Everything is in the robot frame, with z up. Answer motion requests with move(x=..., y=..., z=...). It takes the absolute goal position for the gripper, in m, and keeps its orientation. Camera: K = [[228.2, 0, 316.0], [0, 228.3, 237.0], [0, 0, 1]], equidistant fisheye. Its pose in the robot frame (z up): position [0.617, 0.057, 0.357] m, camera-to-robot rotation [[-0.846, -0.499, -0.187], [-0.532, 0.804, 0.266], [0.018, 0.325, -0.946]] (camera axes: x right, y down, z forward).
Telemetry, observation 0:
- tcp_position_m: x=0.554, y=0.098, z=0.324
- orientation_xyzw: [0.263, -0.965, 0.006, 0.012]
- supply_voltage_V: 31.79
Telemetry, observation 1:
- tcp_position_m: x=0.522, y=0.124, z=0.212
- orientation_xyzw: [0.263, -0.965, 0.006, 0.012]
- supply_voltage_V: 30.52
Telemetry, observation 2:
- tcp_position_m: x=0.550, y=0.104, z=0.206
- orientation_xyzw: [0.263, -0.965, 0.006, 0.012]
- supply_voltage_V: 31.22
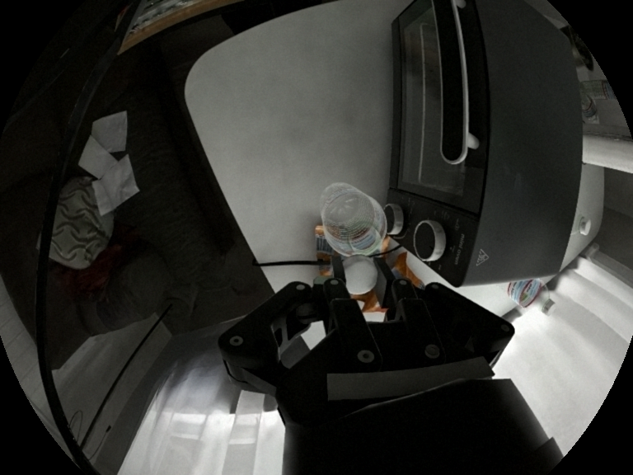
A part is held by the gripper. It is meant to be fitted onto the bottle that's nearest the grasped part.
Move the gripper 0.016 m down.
move(x=0.550, y=0.104, z=0.190)
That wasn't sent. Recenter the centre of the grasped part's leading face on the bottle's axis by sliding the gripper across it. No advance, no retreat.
move(x=0.550, y=0.086, z=0.206)
